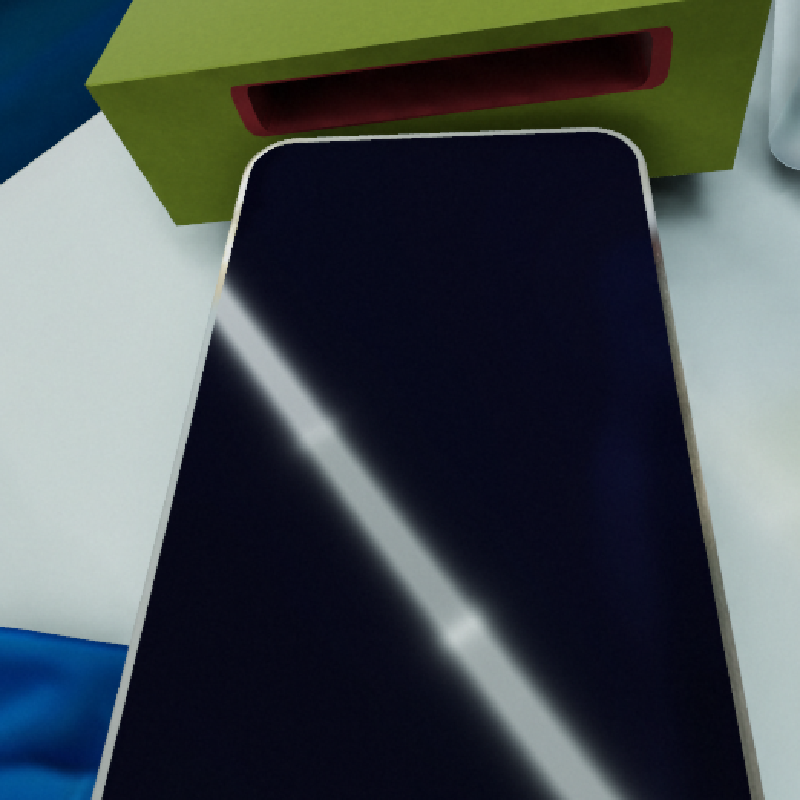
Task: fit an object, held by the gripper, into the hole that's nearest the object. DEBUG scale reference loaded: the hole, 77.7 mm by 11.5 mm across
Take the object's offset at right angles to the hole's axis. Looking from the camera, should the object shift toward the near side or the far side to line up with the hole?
Near side

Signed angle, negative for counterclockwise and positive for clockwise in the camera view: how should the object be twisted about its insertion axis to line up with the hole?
-5.6°

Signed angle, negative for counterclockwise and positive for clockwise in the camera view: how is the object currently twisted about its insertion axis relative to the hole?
5.6°

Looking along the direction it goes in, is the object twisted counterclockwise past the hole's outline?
No.

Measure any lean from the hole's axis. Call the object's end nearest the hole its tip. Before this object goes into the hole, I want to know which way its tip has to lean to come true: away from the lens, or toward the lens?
Away from the lens
